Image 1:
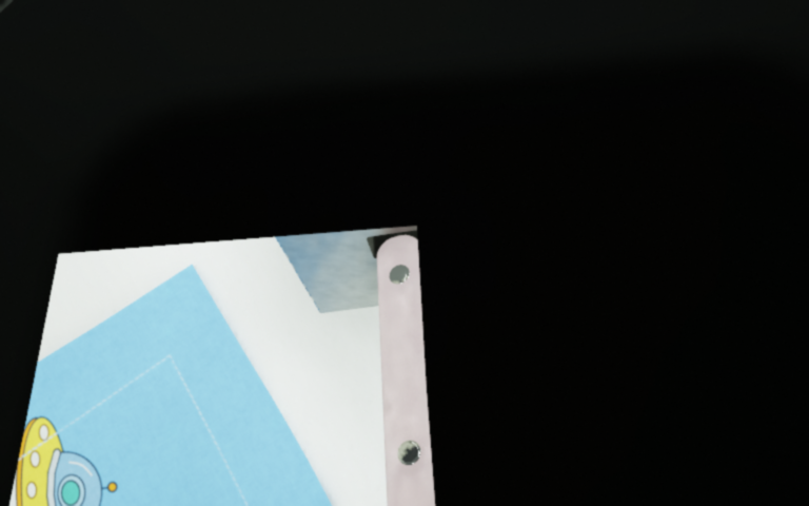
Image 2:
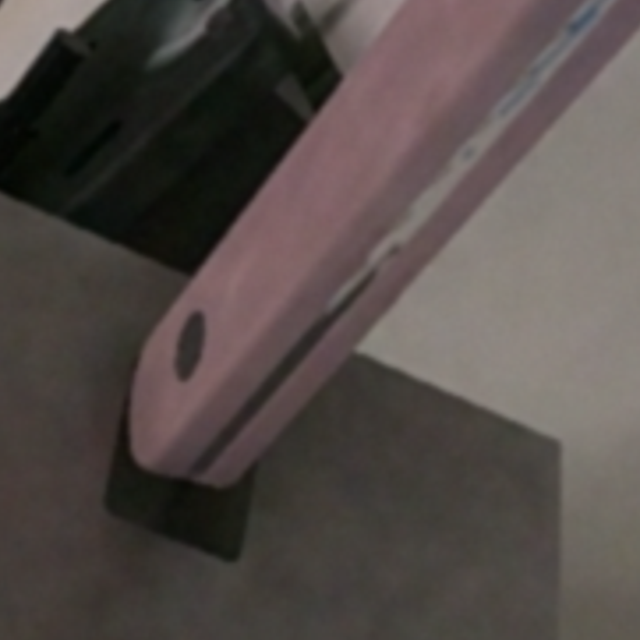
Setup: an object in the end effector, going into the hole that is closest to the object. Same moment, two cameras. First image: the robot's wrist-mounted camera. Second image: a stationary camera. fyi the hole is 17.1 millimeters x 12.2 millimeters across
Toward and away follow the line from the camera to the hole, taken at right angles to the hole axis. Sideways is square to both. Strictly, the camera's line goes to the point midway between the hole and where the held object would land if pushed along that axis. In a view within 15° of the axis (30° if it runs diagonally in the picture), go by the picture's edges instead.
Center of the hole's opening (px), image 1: [401, 244]
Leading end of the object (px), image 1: [401, 241]
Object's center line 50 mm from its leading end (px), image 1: [413, 424]
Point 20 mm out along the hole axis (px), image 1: [406, 310]
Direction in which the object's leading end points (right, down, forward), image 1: [-0.06, -0.86, 0.51]
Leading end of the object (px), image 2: [168, 436]
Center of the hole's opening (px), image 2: [188, 451]
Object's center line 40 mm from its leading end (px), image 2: [423, 127]
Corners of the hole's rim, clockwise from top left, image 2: [138, 342], [267, 398], [240, 567], [99, 510]
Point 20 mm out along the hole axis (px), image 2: [304, 312]
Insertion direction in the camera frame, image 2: [-0.44, 0.60, 0.67]
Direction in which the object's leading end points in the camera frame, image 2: [-0.44, 0.59, 0.68]
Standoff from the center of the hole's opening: 0.3 mm
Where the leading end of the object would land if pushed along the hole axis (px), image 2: [167, 437]
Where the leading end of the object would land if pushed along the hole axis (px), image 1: [401, 240]
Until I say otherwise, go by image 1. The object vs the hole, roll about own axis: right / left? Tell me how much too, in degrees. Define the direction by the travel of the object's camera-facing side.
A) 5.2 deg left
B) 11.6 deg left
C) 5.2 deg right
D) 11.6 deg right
B
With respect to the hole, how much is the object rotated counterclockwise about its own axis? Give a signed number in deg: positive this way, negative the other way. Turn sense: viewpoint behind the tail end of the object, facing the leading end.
11.6
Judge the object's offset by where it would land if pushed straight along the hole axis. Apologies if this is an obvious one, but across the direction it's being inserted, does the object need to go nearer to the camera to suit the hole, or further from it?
further
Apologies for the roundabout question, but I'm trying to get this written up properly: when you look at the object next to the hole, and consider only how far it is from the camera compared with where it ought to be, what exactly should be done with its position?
Move it farther from the camera
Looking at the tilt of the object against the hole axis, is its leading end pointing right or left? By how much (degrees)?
Right, 0.7 deg
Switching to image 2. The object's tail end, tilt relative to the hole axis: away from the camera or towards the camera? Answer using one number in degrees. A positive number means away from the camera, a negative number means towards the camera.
-0.7
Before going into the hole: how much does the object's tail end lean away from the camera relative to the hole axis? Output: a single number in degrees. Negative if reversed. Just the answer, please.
-0.7
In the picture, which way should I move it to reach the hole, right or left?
right
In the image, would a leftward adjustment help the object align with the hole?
No
